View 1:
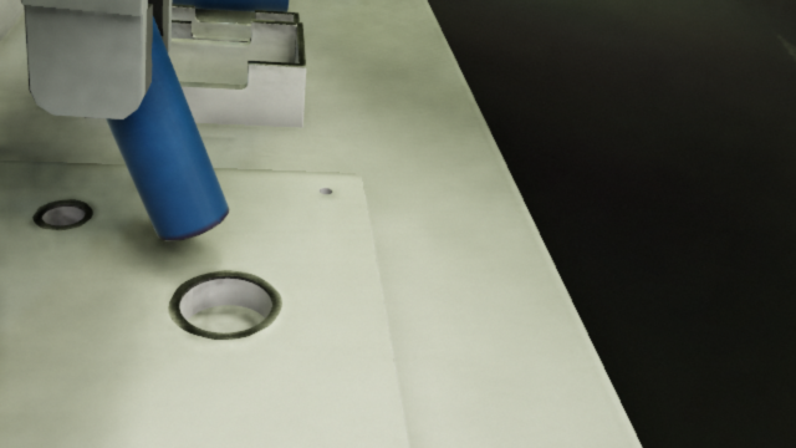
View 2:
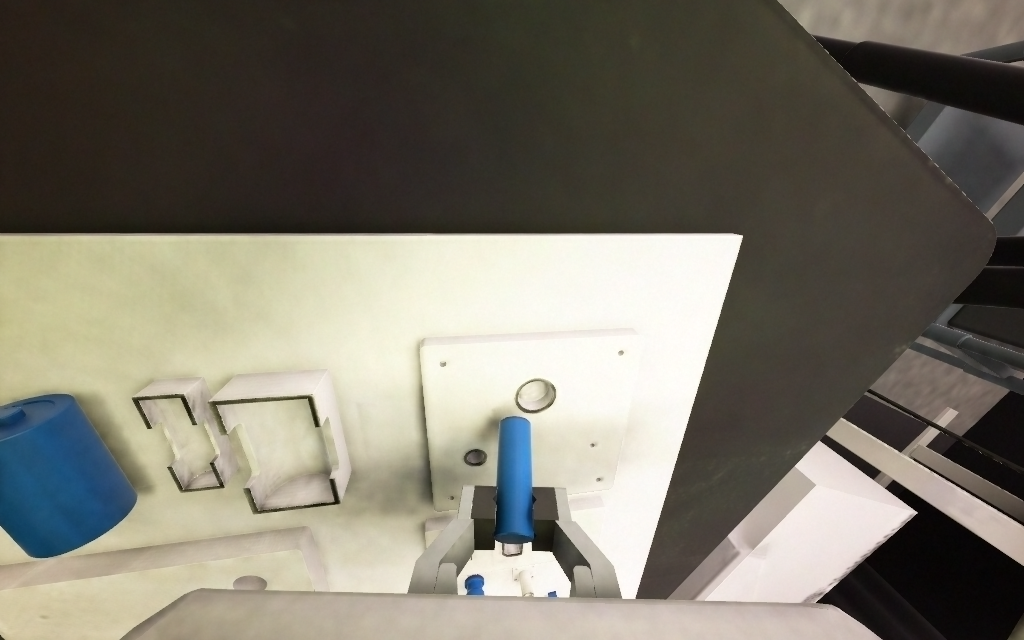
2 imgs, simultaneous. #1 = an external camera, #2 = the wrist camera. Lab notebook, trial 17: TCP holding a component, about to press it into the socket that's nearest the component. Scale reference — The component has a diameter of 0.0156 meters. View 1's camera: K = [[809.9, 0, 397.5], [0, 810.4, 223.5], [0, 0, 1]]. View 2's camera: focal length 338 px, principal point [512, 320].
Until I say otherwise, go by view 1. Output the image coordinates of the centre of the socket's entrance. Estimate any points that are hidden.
[226, 302]
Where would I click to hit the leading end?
[194, 223]
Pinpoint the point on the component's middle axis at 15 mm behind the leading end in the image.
[167, 158]
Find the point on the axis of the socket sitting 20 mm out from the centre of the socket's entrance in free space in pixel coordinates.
[226, 221]
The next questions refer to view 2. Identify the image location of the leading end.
[514, 423]
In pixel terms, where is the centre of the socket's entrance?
[535, 396]
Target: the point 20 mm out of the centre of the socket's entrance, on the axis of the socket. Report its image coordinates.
[545, 422]
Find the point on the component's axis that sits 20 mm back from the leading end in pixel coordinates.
[514, 464]
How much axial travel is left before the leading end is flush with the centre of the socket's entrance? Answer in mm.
11 mm
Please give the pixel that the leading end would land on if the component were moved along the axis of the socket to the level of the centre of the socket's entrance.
[511, 409]
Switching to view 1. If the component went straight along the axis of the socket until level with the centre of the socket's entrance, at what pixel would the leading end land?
[195, 266]
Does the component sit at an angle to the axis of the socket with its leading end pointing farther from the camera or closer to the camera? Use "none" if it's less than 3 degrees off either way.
closer
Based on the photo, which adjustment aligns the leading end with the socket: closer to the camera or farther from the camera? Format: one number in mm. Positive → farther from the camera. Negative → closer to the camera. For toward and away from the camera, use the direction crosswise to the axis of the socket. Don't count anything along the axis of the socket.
-13
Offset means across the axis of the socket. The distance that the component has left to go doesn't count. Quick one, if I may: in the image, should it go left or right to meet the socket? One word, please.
right
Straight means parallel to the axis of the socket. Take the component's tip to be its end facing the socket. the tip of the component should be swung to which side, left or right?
left
